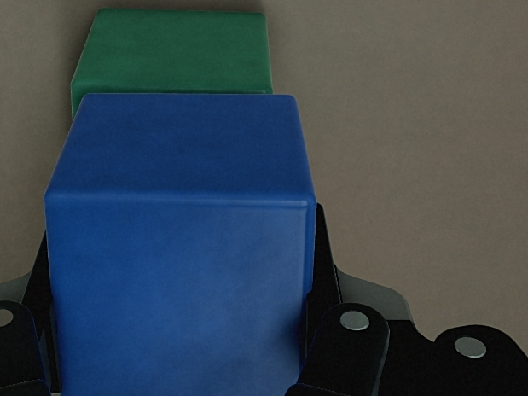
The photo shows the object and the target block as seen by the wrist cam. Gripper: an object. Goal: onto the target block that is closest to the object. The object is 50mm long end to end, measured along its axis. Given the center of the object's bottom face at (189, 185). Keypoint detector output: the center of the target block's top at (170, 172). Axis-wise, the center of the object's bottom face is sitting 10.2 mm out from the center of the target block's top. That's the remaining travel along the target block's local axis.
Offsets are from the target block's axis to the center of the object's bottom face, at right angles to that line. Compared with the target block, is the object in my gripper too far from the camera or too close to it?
It's too close to the camera.
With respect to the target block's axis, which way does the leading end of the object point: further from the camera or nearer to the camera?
Further
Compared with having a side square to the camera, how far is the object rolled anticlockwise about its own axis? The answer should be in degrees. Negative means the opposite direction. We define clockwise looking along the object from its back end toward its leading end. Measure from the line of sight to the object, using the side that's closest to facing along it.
4.4
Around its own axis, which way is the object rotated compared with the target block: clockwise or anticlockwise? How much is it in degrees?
Anticlockwise, 1.4°
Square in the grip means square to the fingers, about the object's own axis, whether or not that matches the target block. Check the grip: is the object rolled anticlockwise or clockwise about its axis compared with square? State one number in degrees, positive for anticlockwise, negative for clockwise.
-1.4
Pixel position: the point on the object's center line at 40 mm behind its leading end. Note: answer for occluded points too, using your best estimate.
(182, 281)
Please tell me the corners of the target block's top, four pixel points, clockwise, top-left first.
(69, 82), (273, 89), (262, 253), (78, 245)
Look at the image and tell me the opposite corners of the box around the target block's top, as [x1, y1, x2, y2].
[69, 82, 273, 253]
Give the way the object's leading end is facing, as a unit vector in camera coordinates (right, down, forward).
[0.06, -0.37, 0.93]
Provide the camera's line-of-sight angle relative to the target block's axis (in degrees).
33.1°
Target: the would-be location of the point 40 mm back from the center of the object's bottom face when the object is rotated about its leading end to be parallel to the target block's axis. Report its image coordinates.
(180, 296)
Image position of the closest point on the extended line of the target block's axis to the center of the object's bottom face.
(167, 194)
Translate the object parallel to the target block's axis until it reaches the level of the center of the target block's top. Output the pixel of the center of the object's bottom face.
(191, 163)
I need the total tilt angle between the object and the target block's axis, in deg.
5.4°
